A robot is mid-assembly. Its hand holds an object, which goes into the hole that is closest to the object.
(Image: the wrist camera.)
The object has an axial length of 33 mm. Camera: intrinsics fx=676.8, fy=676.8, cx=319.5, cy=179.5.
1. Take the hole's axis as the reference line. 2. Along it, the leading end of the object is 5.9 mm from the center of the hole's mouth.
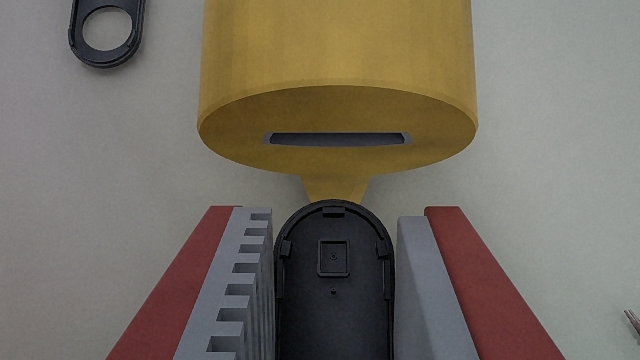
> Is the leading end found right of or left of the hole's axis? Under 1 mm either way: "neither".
neither

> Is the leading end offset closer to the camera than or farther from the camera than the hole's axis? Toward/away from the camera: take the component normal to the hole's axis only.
Farther

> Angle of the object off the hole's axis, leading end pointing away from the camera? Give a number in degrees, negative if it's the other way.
1.4

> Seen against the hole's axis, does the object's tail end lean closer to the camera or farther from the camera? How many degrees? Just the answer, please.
1.4 degrees closer

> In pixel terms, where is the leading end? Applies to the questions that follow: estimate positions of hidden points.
(333, 198)

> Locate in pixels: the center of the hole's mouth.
(336, 139)

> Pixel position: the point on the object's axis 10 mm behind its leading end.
(333, 282)

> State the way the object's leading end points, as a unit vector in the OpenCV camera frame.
[0.01, -0.96, 0.29]

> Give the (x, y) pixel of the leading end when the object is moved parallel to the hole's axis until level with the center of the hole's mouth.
(333, 152)
